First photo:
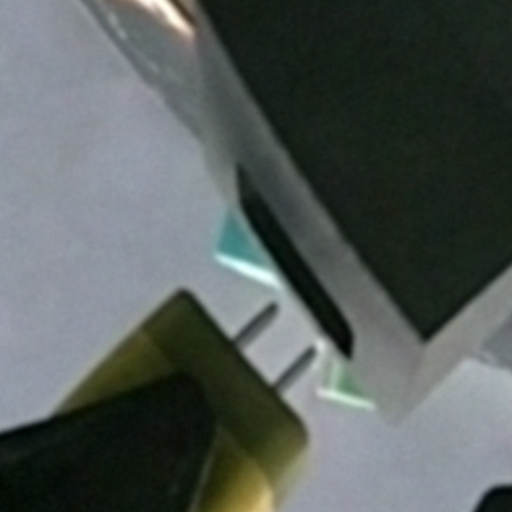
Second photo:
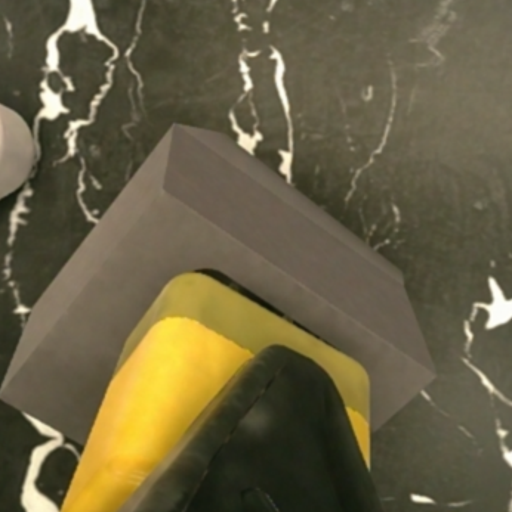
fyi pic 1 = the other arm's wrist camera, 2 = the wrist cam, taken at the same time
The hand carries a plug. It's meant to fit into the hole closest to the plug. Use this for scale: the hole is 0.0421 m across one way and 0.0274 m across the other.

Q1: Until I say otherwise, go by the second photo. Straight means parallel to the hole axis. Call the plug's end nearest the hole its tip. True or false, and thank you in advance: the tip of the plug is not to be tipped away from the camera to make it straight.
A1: False
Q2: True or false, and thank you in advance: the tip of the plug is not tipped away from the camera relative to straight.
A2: True
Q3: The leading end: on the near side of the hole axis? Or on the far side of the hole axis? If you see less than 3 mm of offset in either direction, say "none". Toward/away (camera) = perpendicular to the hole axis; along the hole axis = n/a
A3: Near side
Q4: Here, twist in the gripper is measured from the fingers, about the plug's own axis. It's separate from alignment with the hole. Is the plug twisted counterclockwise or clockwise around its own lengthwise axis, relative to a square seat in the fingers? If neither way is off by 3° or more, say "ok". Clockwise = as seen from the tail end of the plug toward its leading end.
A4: Counterclockwise
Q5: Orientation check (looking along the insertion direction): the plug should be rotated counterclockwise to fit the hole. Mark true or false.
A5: False
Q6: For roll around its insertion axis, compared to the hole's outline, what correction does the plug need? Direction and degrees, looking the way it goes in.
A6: Clockwise 6°
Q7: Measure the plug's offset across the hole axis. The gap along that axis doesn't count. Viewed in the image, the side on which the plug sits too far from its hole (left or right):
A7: Right
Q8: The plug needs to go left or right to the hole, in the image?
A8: Left
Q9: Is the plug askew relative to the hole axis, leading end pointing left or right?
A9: Right
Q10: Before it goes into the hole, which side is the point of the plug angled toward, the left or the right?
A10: It's angled toward the right.
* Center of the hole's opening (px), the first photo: (291, 265)
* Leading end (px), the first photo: (296, 328)
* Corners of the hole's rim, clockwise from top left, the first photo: (233, 150), (356, 329), (351, 368), (238, 210)
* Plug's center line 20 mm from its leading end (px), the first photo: (233, 392)
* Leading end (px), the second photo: (256, 305)
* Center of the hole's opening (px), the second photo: (241, 354)
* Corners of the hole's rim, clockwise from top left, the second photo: (200, 258), (357, 362), (276, 438), (124, 346)
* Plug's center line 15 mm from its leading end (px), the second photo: (246, 355)
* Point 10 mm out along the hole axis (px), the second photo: (241, 383)
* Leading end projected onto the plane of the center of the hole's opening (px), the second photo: (255, 294)
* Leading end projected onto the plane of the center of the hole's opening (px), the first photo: (310, 315)
